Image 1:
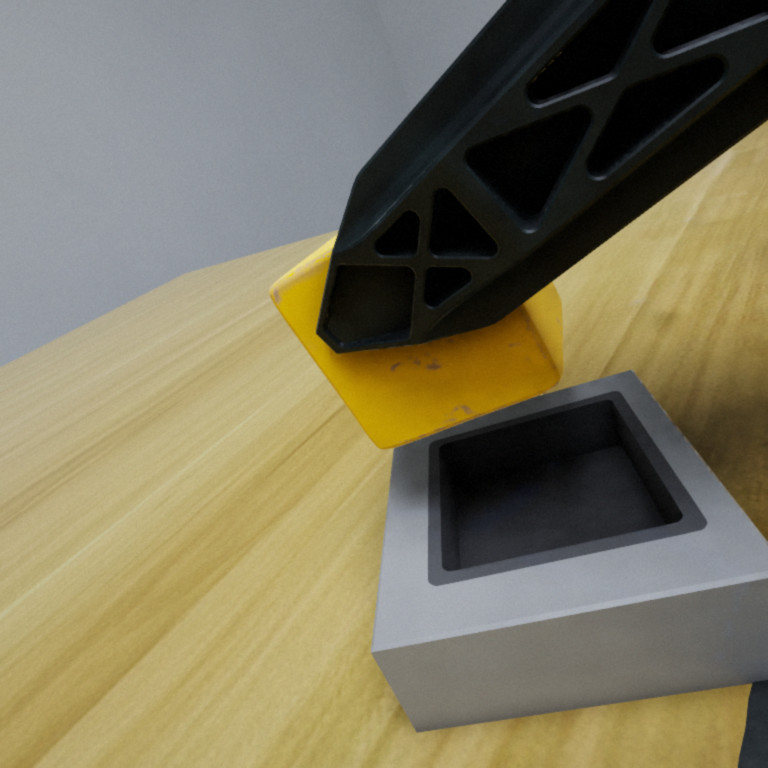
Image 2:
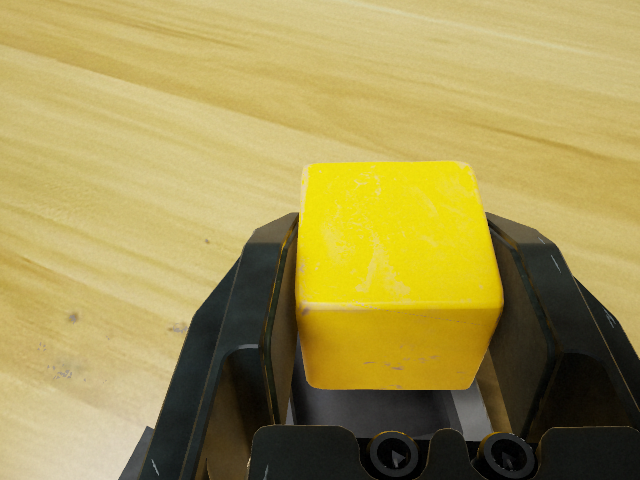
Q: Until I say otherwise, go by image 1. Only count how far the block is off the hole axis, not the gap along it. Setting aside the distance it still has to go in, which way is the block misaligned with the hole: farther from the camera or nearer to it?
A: Farther
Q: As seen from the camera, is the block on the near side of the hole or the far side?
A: far
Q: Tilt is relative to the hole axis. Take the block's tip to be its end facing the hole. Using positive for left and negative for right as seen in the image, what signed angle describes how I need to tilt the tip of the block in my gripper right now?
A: 11°
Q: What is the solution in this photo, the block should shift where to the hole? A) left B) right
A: B
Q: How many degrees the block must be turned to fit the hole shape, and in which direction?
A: 11° counterclockwise
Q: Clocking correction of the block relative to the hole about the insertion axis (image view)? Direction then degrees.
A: CCW 11 deg
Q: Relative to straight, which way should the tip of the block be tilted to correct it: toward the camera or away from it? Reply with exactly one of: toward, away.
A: away
